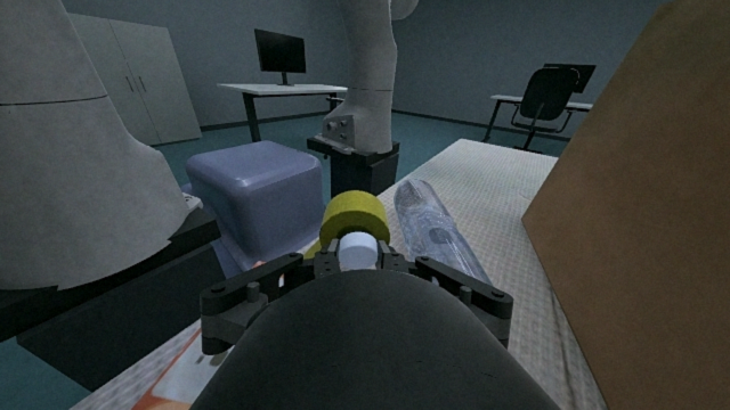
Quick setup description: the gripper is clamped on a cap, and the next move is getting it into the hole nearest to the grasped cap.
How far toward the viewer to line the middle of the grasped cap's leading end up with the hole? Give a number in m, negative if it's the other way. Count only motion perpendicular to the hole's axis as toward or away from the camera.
-0.0017
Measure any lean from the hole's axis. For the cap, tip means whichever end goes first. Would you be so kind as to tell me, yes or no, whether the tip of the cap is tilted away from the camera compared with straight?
No
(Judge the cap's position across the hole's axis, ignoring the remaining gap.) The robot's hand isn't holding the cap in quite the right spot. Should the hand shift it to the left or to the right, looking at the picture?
It should shift it to the left.
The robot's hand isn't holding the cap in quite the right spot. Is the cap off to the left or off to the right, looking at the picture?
It's off to the right.
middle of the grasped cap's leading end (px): [358, 244]
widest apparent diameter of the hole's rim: 37 px
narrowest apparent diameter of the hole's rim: 28 px
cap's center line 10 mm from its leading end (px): [358, 253]
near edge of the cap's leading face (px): [358, 231]
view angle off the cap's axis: 49°
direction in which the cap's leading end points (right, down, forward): [-0.02, -0.63, 0.78]
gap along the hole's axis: 0.0074 m
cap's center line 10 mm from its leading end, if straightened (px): [358, 252]
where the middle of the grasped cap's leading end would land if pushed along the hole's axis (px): [358, 238]
